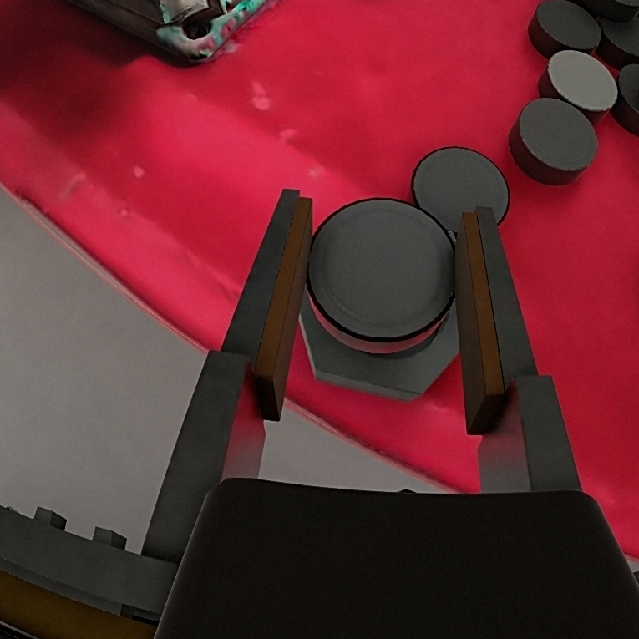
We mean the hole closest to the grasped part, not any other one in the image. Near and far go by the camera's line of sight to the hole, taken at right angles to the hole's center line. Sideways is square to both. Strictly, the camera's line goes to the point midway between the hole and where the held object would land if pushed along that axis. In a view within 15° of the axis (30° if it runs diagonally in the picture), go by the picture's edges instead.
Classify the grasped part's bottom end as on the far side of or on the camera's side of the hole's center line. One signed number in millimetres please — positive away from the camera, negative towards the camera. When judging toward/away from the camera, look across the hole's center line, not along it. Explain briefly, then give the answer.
Leading end at [379, 285], hole at [389, 297]
Gap along the axis ≈ 18.6 mm
Pushed straight in, it lands at [371, 305]
Its miss has a component of 15.2 px towards the camera
Scale that way ≈ 3.39 px/mm
Offset = 15.2 / 3.39 = 4.5 mm
=> -4.5
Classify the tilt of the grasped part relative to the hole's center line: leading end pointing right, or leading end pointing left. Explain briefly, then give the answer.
Leading end at [379, 285]
10 mm back along its center line: [382, 271]
If it were straight, that would be at [385, 272]
The difference has a component of 3.4 px left
At about 4.41 px/mm, that's 3.4 / 4.41 = 0.8 mm
Its rear end leans asin(0.8 / 10) = 5° that way, so its leading end points right
=> Right
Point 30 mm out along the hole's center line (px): [407, 260]
